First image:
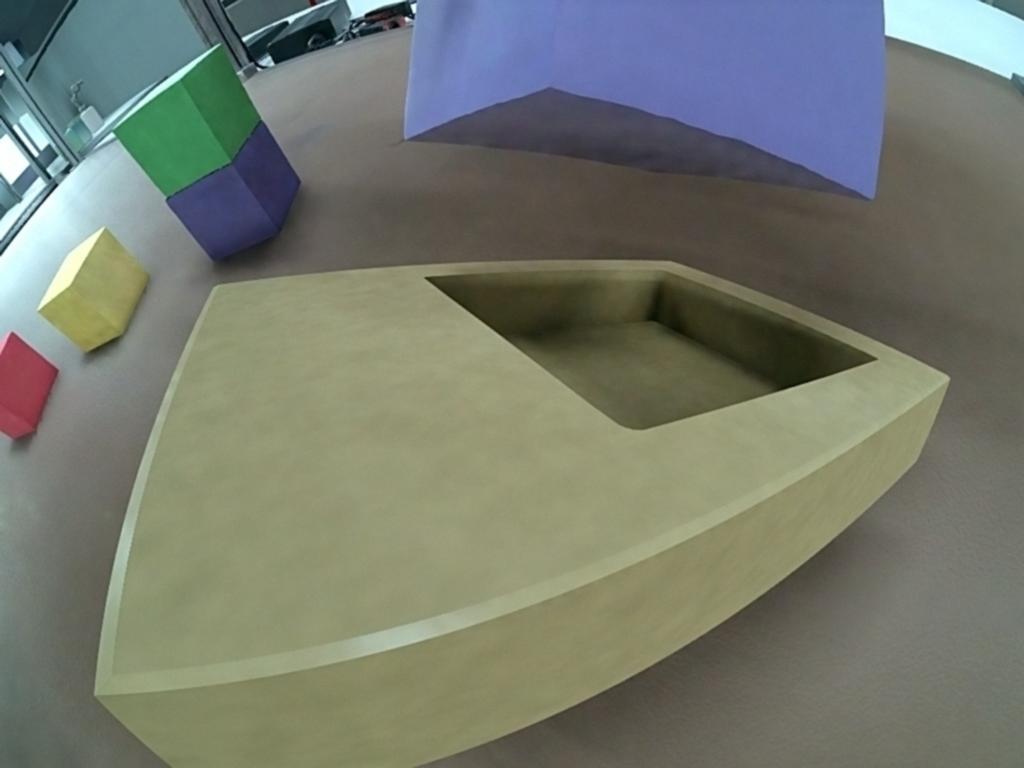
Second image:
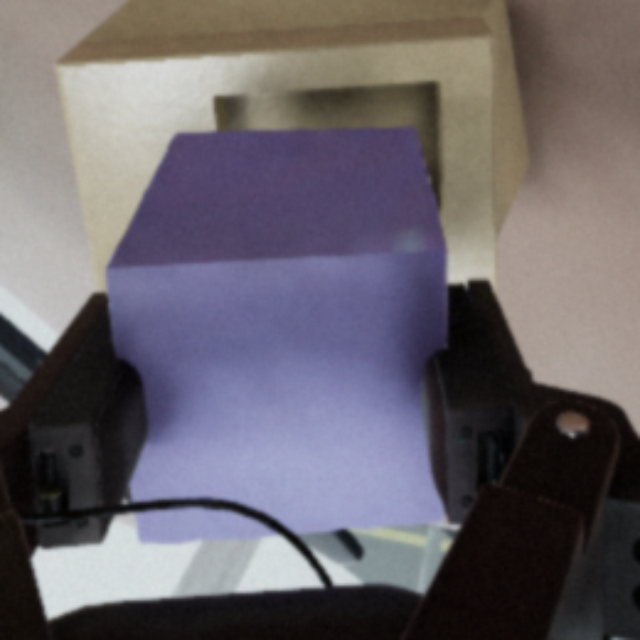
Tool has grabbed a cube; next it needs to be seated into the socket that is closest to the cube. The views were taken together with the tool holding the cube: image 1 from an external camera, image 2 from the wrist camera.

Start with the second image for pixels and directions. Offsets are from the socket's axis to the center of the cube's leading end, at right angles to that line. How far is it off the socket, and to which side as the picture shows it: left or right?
8.4 mm to the left
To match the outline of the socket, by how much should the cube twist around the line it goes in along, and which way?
Anticlockwise, 3°.
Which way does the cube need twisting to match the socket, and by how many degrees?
Counterclockwise, 3°
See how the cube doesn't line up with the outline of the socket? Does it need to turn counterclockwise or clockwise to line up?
counterclockwise
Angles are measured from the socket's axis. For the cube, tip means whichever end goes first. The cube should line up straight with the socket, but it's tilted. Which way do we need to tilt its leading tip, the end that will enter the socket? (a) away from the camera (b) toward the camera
b
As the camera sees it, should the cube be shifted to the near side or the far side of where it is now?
the far side
